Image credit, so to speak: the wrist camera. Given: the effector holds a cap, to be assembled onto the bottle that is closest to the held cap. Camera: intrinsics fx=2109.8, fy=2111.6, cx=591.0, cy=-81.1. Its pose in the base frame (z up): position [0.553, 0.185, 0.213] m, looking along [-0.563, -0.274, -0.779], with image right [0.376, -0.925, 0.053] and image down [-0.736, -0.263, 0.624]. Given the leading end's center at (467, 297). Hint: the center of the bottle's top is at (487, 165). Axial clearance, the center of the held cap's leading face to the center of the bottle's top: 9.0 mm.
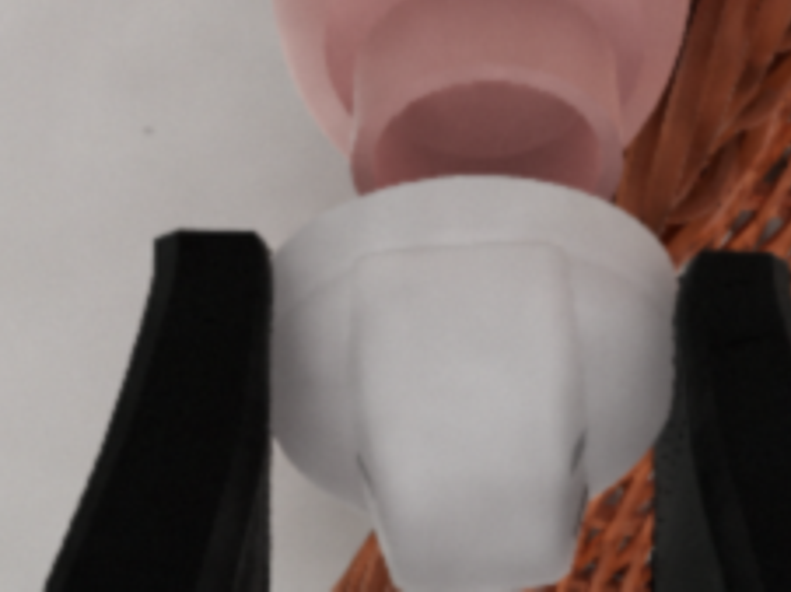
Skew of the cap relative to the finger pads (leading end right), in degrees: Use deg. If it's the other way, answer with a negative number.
-2
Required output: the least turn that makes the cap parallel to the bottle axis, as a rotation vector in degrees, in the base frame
[-4, 5, 0]
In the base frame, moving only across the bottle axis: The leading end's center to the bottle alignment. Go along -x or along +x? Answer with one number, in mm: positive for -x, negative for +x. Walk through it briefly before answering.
Move right ≈ 1.5 mm, along [0.35, -0.93, 0.00]
Move farther from the camera ≈ -3.4 mm, along [-0.93, -0.35, 0.00]
x: 1.5 × 0.35 + -3.4 × -0.93 = 3.7 mm
So: -3.7
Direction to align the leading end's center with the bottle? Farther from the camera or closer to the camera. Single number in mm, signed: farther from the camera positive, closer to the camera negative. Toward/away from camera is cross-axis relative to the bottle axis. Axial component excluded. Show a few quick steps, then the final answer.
Leading end at (467, 297), bottle at (487, 165)
Gap along the axis ≈ 9.0 mm
Pushed straight on, it lands at (466, 200)
Its miss has a component of 33.9 px farther from the camera
Scale that way ≈ 10.06 px/mm
Offset = 33.9 / 10.06 = 3.4 mm
So: -3.4
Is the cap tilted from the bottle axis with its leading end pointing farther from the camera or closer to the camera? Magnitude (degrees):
6° closer
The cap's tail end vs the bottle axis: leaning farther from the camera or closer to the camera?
Farther
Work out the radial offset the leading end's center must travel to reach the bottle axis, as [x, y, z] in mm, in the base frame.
[3.7, -0.2, 0.0]
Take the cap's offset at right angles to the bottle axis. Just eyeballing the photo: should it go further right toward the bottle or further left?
It should go further right.
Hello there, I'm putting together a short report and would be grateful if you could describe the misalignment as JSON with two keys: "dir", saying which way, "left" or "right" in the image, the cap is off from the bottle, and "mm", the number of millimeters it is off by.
{"dir": "left", "mm": 1.5}
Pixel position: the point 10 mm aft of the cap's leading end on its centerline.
(472, 428)
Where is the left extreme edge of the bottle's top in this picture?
(348, 168)
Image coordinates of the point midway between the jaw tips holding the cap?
(472, 312)
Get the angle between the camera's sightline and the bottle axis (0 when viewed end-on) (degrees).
45
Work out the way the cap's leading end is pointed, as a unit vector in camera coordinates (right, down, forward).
[-0.07, -0.70, 0.71]
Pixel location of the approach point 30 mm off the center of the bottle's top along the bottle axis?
(494, 533)
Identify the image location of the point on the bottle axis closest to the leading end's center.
(489, 263)
